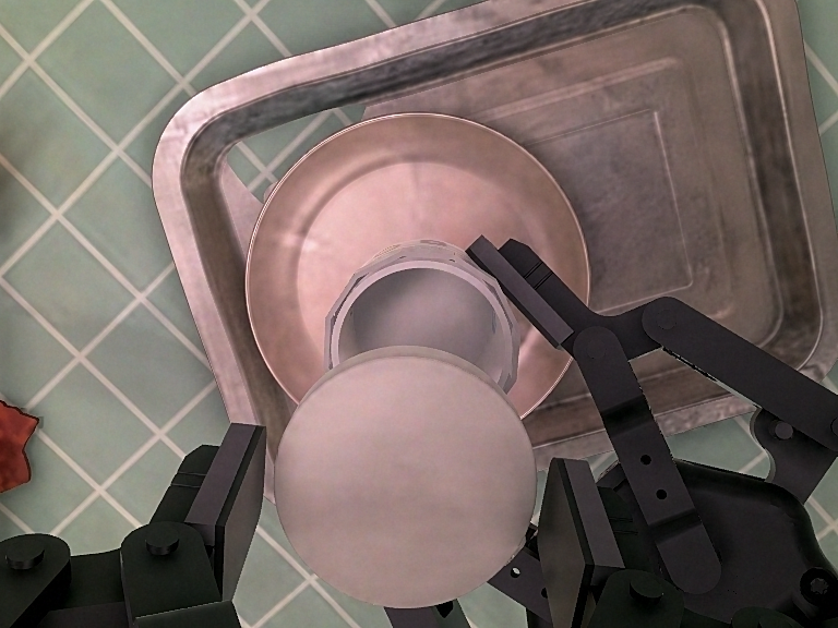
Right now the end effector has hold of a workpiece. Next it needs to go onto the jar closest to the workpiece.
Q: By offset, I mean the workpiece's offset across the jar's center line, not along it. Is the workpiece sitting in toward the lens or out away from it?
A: out
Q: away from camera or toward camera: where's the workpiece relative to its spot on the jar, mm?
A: away from camera, 18 mm
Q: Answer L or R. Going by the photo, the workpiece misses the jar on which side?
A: L
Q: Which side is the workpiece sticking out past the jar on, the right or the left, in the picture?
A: left
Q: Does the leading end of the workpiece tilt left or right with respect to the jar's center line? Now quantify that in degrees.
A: Left, 0.1°
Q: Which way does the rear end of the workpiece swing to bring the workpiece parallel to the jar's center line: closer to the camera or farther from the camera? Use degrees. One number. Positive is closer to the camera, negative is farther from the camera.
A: -2.9
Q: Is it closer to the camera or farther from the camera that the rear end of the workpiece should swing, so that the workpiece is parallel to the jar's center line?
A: Farther
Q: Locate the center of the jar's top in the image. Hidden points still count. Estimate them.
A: (421, 350)
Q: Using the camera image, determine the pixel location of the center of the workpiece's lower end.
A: (413, 472)
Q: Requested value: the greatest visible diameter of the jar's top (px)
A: 182 px
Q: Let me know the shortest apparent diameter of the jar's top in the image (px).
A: 175 px
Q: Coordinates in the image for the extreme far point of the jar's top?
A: (422, 437)
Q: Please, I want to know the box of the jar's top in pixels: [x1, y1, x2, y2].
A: [331, 261, 511, 436]
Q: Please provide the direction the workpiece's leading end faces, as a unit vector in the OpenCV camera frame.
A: [0.00, -0.15, 0.99]
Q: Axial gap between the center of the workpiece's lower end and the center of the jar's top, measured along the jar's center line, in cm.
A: Unclear from nearly end-on: probably 1.7 to 3.9 cm. A side view would settle it.
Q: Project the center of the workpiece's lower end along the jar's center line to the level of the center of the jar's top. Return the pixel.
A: (414, 419)
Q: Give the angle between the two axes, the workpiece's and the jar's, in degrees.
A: 2.9°
